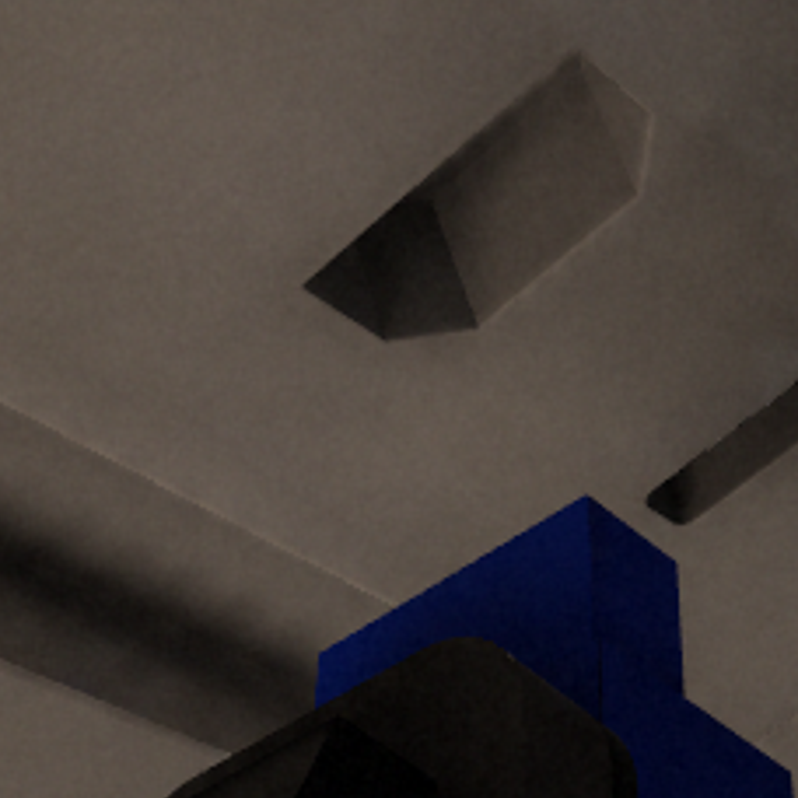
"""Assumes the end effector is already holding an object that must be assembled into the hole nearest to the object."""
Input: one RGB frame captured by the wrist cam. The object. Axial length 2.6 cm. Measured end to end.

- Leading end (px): (508, 620)
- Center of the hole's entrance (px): (497, 221)
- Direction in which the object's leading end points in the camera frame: [0.00, -0.80, 0.60]
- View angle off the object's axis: 51°
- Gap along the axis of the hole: 23.8 mm
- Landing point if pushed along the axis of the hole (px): (387, 270)
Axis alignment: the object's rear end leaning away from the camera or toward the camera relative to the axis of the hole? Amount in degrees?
Toward, 4°
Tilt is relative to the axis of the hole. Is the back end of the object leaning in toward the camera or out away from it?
toward
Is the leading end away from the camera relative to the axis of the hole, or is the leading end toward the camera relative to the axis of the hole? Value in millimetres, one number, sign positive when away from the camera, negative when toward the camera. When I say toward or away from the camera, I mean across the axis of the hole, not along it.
0.5
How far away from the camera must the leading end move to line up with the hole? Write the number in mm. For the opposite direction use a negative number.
-0.5
